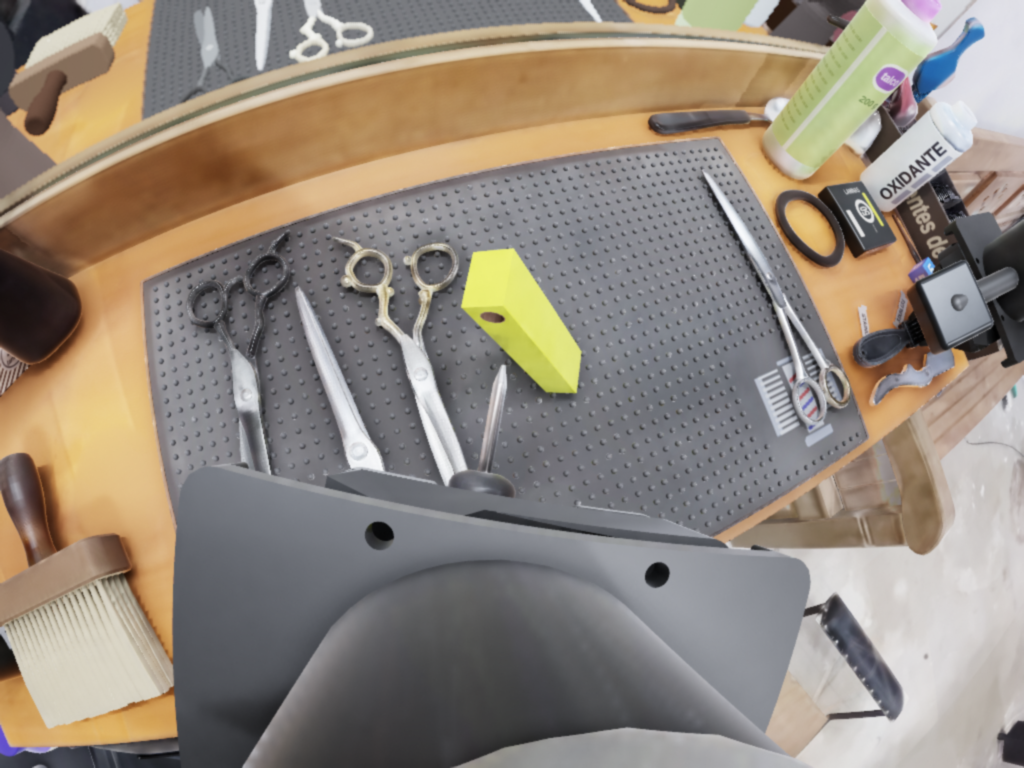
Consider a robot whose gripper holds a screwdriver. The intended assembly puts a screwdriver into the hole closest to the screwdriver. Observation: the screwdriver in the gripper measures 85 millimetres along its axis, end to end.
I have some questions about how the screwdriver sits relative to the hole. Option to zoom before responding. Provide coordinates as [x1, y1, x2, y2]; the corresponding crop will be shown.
[390, 260, 610, 480]
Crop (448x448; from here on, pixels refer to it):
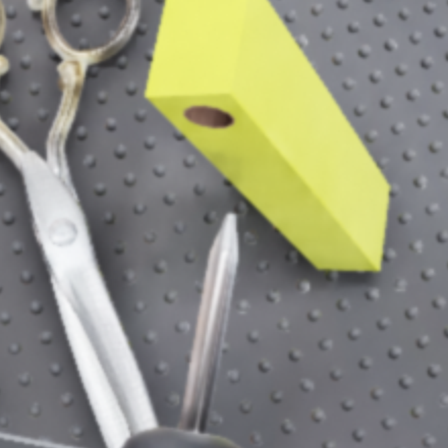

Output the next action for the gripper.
Tilt the screwdriver's rear end 7° towards the camera, pivoting on its leading end. Shift the screwdriver 6.6 mm left. Then push it straight in.
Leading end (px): (231, 213)
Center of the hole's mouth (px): (209, 117)
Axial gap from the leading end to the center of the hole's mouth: 16.8 mm
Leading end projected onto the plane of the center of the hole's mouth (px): (246, 124)
